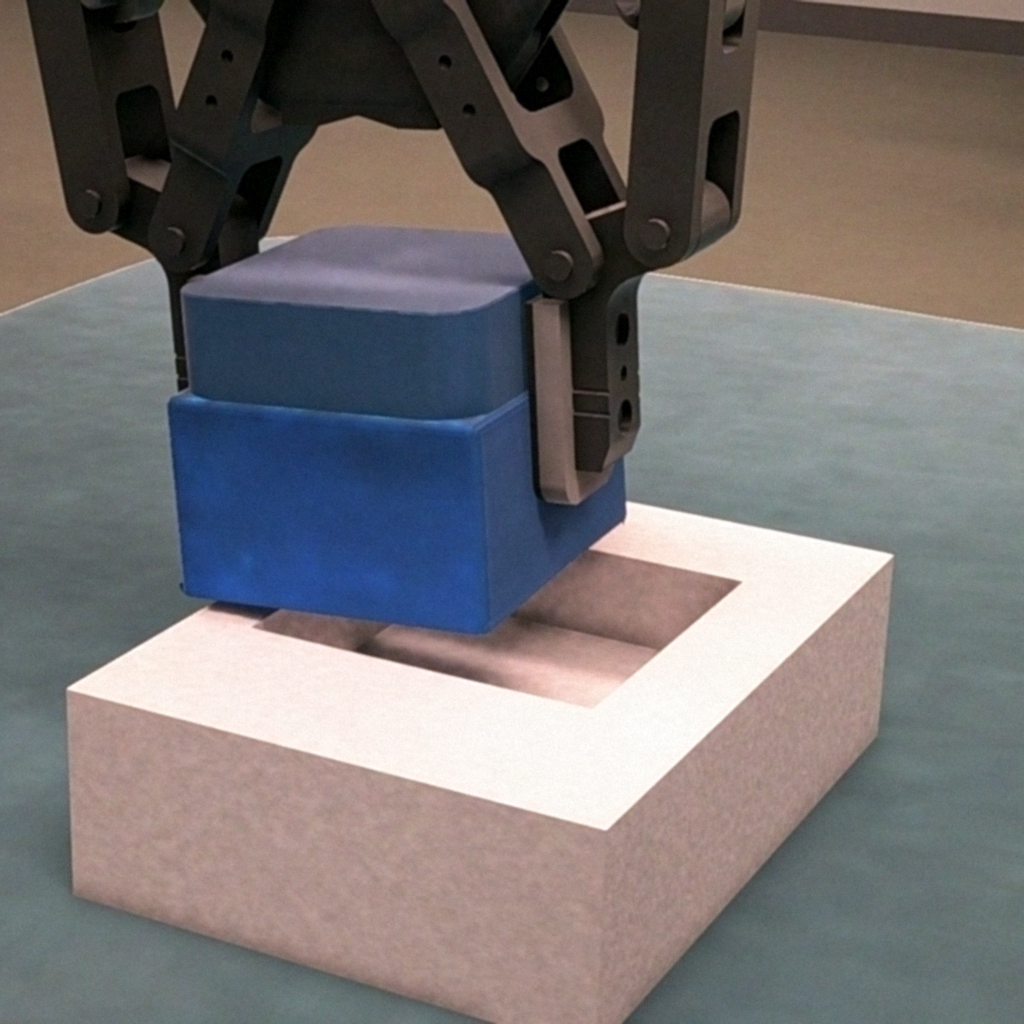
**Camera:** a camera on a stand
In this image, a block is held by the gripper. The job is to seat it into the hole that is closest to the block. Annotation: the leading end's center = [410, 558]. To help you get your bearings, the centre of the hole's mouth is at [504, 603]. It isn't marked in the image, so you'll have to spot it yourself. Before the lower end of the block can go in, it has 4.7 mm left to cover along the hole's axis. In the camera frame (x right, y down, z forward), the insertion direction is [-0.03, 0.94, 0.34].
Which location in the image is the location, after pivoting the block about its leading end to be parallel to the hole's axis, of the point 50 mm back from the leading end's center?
[414, 303]
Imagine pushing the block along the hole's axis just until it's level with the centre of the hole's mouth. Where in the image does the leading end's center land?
[409, 581]
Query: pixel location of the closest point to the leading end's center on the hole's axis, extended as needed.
[505, 580]
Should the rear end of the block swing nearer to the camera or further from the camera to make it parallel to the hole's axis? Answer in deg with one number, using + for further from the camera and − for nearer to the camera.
-2
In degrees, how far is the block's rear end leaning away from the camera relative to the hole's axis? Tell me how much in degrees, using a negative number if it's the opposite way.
2
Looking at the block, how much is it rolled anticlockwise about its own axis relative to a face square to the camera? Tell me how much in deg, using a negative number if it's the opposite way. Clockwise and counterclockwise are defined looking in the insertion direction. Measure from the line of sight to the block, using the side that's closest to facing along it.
-29
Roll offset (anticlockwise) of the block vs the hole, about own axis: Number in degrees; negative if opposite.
1
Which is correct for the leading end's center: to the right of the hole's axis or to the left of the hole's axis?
left
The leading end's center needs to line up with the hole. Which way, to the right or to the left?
right
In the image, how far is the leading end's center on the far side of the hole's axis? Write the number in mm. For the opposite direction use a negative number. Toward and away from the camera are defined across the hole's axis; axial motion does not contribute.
10.0
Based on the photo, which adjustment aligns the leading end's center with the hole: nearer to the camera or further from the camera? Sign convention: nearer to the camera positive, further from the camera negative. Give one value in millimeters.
10.0
